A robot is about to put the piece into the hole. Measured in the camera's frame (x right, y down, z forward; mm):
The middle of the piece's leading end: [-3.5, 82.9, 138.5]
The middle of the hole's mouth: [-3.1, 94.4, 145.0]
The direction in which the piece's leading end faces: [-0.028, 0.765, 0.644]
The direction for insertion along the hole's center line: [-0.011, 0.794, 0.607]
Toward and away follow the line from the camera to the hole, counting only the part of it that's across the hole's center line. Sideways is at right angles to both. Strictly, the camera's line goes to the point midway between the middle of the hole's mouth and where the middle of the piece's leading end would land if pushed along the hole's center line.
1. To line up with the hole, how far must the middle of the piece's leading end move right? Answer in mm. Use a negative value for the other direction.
0
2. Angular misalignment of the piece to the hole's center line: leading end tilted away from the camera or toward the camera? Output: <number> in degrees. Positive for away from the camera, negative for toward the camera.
3
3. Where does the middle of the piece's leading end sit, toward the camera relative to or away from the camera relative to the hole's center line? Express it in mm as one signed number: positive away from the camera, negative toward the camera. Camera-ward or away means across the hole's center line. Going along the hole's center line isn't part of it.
2
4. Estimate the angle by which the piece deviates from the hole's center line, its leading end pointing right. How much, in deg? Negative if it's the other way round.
-1
